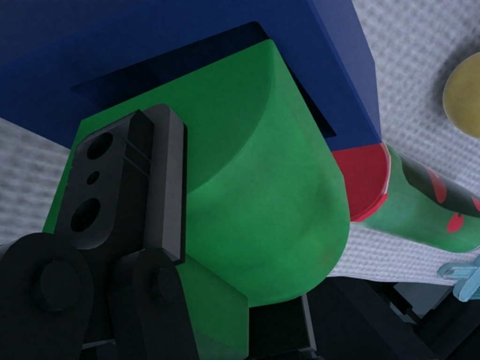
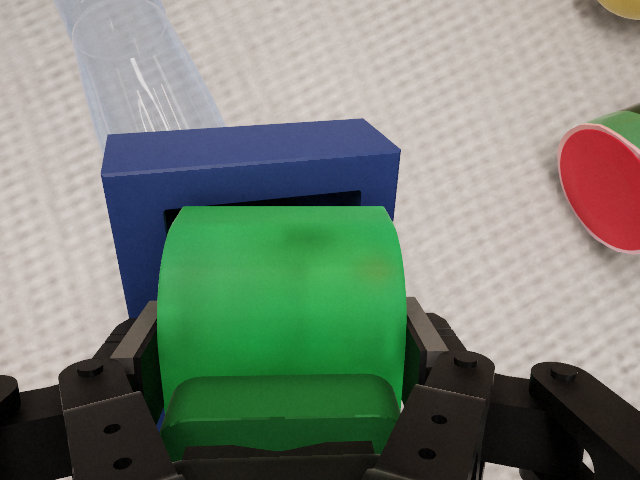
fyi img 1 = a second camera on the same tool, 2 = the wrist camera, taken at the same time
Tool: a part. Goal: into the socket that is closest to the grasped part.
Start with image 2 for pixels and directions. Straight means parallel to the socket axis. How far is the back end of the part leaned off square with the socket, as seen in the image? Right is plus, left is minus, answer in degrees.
-10°
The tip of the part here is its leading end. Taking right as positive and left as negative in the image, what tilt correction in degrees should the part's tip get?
-10°
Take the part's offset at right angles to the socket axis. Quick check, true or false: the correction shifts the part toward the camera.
False
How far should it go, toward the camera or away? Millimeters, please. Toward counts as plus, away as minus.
-2 mm
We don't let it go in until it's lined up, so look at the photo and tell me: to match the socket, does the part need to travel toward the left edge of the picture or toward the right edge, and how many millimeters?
Toward the left edge, 3 mm
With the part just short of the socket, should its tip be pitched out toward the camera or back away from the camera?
Out toward the camera
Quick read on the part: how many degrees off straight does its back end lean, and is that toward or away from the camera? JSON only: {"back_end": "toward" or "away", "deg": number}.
{"back_end": "toward", "deg": 12}
